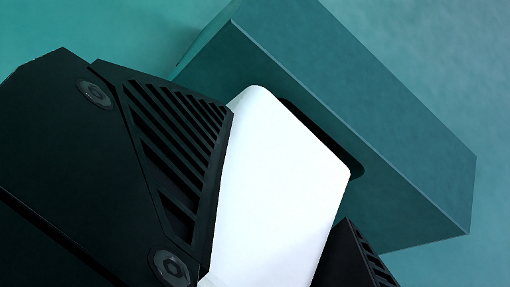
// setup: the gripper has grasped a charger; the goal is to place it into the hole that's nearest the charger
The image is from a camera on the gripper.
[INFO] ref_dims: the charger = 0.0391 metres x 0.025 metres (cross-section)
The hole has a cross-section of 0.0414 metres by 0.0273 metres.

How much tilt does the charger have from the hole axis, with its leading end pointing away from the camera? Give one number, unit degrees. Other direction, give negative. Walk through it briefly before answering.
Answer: If it were straight, the charger would be seen about 51° from end-on
It's seen about 47° from end-on
Its tail end leans 51 - 47 = 4° nearer to the camera, so its leading end points further from the camera
Answer: 4
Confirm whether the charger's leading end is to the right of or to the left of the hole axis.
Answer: Left
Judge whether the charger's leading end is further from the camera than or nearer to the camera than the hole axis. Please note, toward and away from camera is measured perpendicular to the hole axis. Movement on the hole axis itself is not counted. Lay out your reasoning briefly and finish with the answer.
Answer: Leading end at [281, 144], hole at [300, 148]
Gap along the axis ≈ 16.3 mm
Pushed straight in, it lands at [298, 107]
Its miss has a component of 37.3 px nearer to the camera
Scale that way ≈ 2.04 px/mm
Offset = 37.3 / 2.04 = 18.3 mm
Answer: Nearer
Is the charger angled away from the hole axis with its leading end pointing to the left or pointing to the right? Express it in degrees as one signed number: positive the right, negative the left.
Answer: 3
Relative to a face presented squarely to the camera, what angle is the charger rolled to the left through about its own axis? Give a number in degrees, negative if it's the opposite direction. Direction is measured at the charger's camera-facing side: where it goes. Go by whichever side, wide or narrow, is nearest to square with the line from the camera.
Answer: -21
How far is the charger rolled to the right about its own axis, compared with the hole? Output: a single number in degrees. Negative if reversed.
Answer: 0
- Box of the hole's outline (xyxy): [233, 92, 370, 195]
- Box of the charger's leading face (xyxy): [209, 76, 358, 199]
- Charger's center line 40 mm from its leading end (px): [221, 255]
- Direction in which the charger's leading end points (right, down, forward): [0.39, -0.65, 0.66]
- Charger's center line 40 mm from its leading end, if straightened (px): [226, 263]
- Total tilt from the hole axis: 5 degrees
